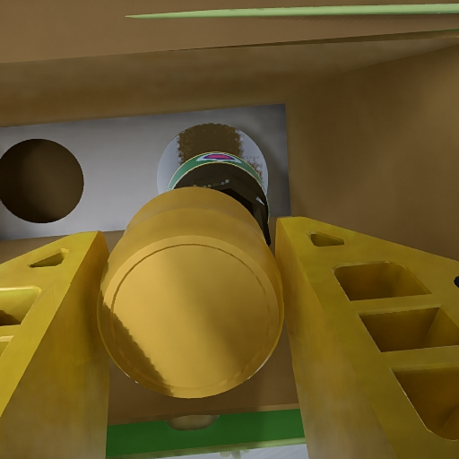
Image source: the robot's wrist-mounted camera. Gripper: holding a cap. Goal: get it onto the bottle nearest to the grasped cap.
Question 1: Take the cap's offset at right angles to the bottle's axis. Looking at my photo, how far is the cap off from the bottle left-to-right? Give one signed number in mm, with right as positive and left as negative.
-7 mm
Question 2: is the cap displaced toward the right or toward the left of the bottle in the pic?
toward the left
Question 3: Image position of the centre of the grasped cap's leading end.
(194, 257)
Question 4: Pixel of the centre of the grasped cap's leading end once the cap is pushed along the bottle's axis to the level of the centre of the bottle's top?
(195, 238)
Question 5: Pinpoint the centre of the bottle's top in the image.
(220, 233)
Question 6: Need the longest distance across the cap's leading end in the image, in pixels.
145 px
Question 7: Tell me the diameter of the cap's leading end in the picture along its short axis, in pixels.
137 px
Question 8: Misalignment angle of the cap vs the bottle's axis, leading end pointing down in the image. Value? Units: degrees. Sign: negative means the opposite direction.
-3
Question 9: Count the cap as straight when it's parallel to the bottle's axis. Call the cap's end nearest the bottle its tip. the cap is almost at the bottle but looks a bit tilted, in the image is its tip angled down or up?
its tip is angled up.
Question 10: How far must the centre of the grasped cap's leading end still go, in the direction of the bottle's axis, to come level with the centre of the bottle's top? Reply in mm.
Unclear when looking along the axis: about 8 to 23 mm. A side view would help.
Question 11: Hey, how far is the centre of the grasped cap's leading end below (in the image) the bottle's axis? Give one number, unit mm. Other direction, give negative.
1
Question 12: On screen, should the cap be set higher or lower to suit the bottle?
higher
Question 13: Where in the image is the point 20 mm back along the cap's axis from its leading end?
(192, 289)
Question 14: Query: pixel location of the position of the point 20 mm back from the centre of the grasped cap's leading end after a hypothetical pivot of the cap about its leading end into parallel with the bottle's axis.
(191, 284)
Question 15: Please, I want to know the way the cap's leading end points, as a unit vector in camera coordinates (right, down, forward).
[-0.05, -0.25, 0.97]
